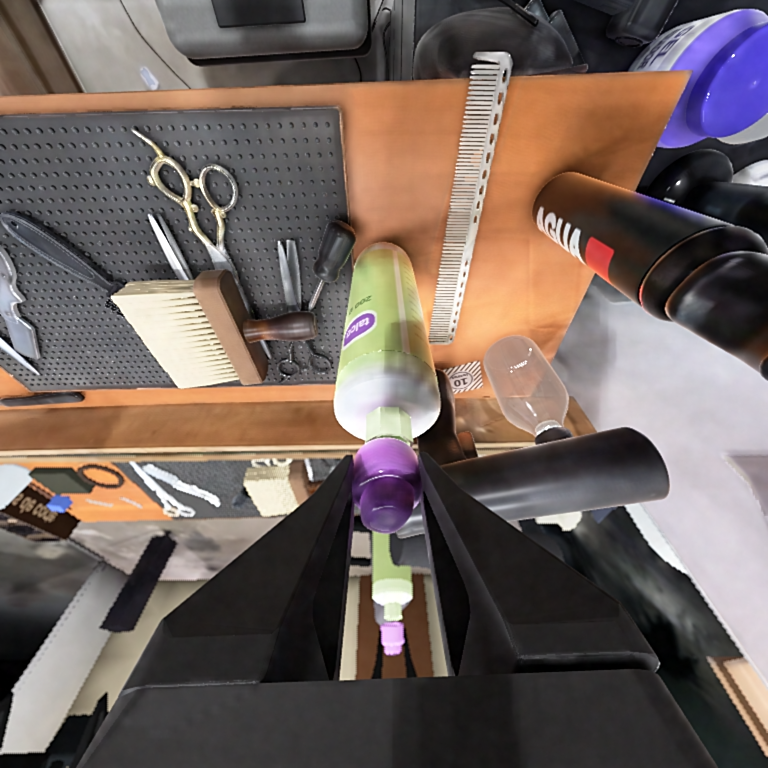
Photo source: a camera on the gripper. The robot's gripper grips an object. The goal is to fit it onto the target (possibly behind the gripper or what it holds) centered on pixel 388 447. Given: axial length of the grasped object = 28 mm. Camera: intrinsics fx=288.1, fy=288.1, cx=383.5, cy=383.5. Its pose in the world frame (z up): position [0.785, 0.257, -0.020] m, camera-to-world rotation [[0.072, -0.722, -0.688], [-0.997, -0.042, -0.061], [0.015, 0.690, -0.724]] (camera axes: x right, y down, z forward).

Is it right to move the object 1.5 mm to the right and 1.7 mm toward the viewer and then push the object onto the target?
No. Swing the object's rear end 17° away from the viewer, pivoting on its leading end. Then make that move, and push it straight on.
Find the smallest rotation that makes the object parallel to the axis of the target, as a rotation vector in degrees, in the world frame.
[0, -17, 0]
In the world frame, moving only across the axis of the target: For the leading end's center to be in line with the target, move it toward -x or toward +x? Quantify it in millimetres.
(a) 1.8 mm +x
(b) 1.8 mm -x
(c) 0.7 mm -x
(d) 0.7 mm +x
a
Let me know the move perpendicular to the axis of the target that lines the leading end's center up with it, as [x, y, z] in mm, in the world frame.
[1.8, -1.3, 0.0]
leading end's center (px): (385, 462)
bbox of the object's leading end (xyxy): [353, 436, 417, 485]
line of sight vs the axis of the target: 56°
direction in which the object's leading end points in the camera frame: [-0.03, -0.45, 0.89]
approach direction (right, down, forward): [-0.01, -0.69, 0.72]
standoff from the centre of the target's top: 6.2 mm
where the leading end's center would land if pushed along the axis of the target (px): (385, 450)
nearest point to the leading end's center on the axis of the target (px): (389, 460)
